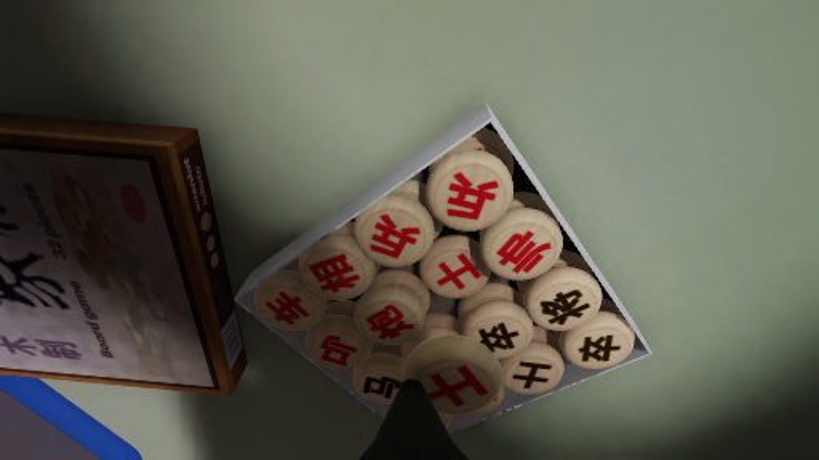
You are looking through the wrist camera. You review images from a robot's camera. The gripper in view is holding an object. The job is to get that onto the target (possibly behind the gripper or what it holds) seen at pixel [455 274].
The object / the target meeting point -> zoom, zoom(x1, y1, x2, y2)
zoom(340, 200, 560, 420)
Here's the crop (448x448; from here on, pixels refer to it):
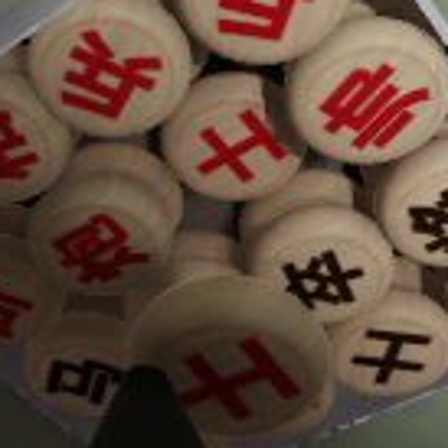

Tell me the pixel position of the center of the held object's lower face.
(227, 334)

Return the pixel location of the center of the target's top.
(234, 151)

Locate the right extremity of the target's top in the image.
(305, 148)

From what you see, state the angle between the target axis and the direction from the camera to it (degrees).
37°

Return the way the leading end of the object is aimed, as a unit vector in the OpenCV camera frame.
[0.08, -0.51, 0.86]

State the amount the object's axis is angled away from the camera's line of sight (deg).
49°

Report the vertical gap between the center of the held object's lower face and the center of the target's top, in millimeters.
39.6 mm

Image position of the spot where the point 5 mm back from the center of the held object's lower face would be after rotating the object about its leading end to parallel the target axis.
(228, 364)

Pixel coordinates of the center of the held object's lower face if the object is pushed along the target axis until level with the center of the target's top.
(220, 158)

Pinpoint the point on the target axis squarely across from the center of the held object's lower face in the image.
(245, 326)

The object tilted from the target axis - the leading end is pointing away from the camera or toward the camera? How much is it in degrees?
Away, 1°

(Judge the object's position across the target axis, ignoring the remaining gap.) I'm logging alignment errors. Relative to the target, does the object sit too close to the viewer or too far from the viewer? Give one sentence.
It sits too far from the viewer.

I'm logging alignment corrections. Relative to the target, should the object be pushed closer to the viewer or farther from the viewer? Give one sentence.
It should be pushed closer to the viewer.

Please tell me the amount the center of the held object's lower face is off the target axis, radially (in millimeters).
2.9 mm
